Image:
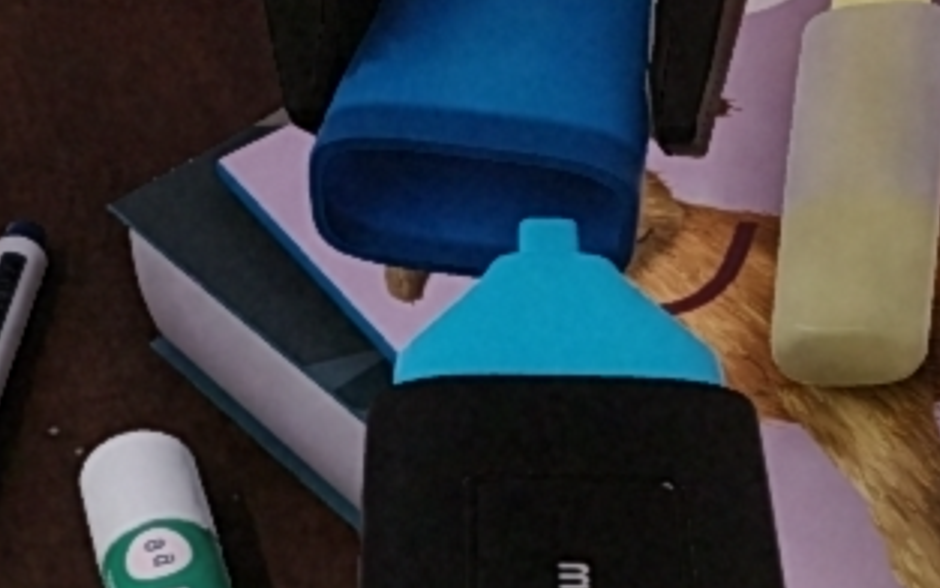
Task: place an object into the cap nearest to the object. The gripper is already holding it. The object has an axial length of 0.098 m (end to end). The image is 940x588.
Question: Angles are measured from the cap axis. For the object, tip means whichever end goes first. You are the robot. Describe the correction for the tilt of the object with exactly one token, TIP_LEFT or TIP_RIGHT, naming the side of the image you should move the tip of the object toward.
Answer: TIP_RIGHT
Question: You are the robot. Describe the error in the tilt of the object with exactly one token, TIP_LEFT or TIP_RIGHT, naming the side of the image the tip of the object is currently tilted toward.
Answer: TIP_LEFT
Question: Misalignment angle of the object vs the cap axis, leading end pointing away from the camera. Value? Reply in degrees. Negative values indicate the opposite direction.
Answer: 5.0
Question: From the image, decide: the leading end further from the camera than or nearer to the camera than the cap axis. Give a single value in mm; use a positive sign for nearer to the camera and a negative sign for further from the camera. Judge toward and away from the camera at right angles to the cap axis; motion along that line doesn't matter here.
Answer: 1.9
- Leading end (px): (547, 224)
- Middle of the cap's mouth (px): (470, 214)
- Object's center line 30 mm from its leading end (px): (562, 495)
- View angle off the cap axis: 40.9 degrees
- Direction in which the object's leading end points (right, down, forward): [0.01, -0.75, 0.66]
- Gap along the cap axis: 1.2 mm
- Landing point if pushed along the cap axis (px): (549, 215)
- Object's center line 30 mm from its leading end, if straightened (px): (484, 507)
